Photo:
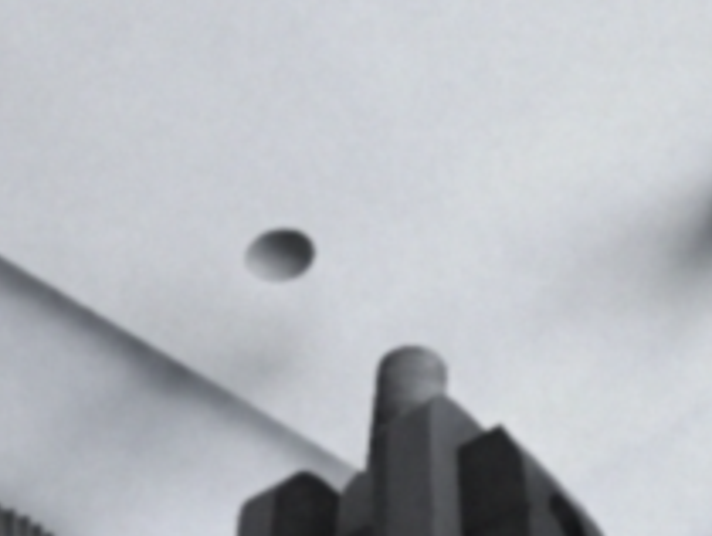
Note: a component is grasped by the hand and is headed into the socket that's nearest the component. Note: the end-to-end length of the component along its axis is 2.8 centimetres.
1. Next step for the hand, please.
Tilt the component's rear end 16.4 degrees right and 6.9 degrees away from the camera, pivoting on its leading end. Shift the component 11 mm left. Then slide it straight in.
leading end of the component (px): (412, 370)
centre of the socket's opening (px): (279, 257)
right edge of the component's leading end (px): (447, 367)
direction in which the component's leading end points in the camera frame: [0.11, -0.76, 0.64]
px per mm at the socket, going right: 7.8
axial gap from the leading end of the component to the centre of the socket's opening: 25 mm
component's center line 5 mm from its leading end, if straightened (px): (423, 402)
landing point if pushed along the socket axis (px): (364, 231)
